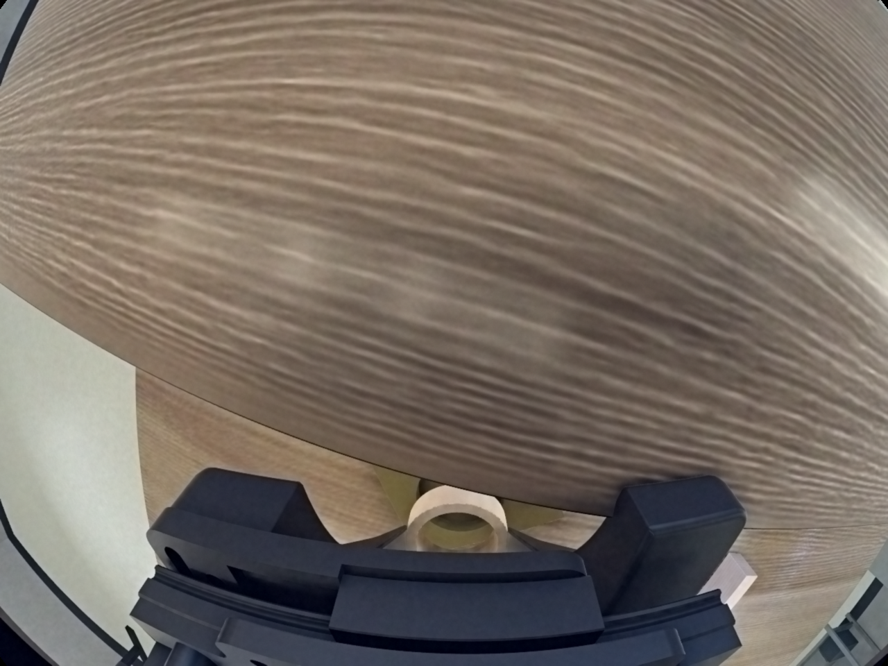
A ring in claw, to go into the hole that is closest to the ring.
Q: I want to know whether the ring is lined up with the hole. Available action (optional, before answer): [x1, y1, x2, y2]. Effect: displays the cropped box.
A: [360, 390, 570, 600]
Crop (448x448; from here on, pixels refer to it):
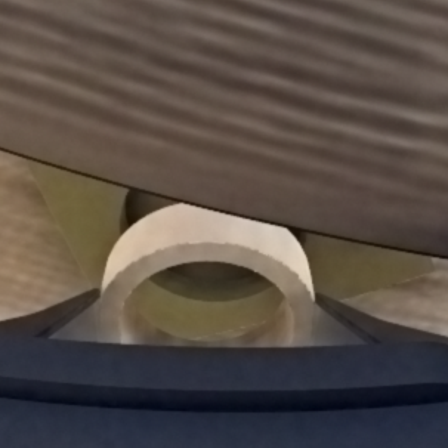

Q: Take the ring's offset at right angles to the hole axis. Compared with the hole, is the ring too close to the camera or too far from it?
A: Too close

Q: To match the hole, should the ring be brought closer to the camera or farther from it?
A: Farther

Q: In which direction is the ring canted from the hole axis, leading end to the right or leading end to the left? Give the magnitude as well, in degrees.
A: Left, 3°

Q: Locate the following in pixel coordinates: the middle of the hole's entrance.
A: [212, 230]

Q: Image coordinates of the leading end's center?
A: [207, 282]

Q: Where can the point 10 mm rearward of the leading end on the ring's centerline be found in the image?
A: [206, 312]

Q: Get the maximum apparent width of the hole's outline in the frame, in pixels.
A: 187 px

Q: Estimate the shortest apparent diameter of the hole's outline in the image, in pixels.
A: 150 px

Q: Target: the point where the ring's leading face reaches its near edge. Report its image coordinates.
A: [216, 198]

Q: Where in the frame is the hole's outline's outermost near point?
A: [221, 150]

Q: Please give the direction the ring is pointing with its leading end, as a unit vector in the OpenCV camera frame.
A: [0.04, -0.15, 0.99]

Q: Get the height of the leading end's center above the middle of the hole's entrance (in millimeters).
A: 35 mm

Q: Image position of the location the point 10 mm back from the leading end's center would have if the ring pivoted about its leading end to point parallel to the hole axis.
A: [203, 312]

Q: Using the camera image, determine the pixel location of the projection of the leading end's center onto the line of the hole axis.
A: [202, 318]

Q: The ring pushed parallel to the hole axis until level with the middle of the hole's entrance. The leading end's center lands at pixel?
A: [216, 197]

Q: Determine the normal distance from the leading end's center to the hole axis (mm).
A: 10 mm

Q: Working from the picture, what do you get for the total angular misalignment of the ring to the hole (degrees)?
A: 3°
